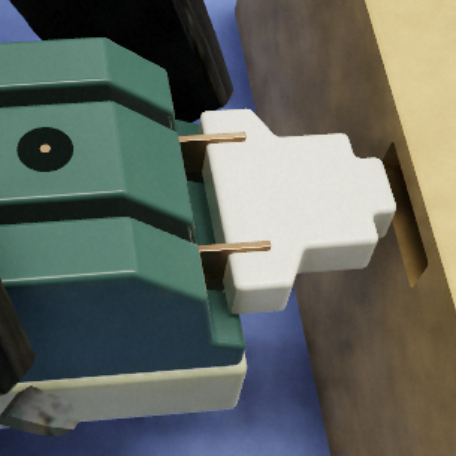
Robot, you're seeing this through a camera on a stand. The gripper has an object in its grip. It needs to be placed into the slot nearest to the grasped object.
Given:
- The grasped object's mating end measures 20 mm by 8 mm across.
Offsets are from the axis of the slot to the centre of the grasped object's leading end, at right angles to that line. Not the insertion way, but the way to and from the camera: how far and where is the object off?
1.9 mm too close to the camera

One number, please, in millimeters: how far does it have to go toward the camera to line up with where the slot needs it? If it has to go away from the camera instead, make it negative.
-1.9 mm

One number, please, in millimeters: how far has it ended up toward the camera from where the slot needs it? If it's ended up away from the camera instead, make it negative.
+1.9 mm

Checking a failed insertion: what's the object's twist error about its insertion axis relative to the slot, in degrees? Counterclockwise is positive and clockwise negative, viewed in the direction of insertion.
7°

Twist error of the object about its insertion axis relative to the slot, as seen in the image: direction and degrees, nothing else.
counterclockwise 7°

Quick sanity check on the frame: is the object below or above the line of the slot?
Above

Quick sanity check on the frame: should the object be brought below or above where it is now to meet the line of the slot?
Below

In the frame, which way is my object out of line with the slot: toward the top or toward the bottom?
top
